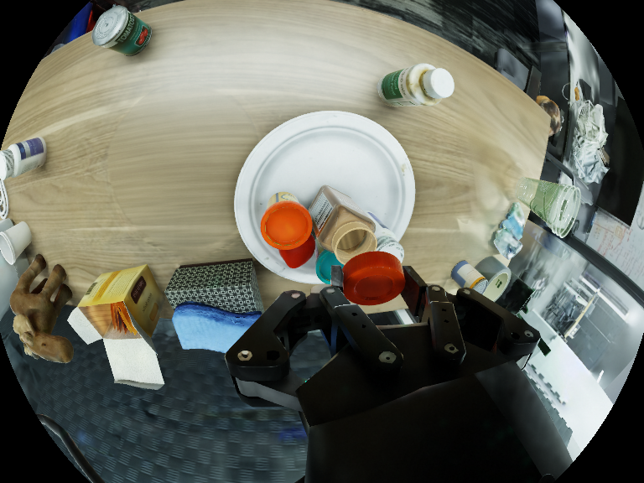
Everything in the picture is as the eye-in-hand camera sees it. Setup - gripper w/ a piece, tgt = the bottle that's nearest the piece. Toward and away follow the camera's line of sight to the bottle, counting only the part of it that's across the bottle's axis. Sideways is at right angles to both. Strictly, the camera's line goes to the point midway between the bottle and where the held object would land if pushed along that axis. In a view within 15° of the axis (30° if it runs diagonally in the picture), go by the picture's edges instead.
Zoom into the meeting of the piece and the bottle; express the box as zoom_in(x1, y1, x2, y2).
zoom_in(300, 190, 420, 310)
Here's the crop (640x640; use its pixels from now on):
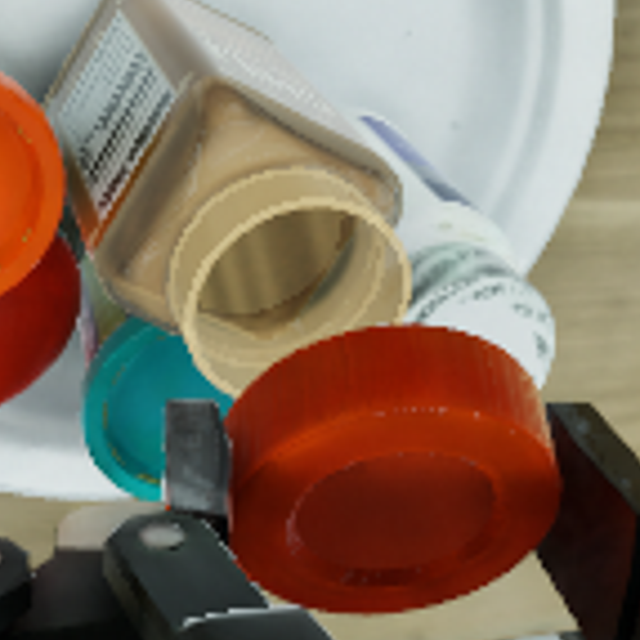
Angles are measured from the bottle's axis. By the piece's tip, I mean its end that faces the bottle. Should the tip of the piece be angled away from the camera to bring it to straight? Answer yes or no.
yes
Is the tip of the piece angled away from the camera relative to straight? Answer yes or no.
no
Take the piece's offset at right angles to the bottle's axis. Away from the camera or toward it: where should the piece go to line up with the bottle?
Toward it
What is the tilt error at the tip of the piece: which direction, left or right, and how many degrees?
Right, 17°
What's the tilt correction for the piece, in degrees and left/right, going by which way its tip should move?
17° left
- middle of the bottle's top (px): (301, 306)
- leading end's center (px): (382, 441)
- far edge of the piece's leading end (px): (438, 525)
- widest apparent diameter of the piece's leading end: 326 px
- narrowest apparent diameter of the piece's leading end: 212 px
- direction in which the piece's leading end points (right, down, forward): [0.01, -0.65, 0.76]
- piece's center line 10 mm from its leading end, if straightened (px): (410, 486)
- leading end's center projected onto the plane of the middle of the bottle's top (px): (304, 318)
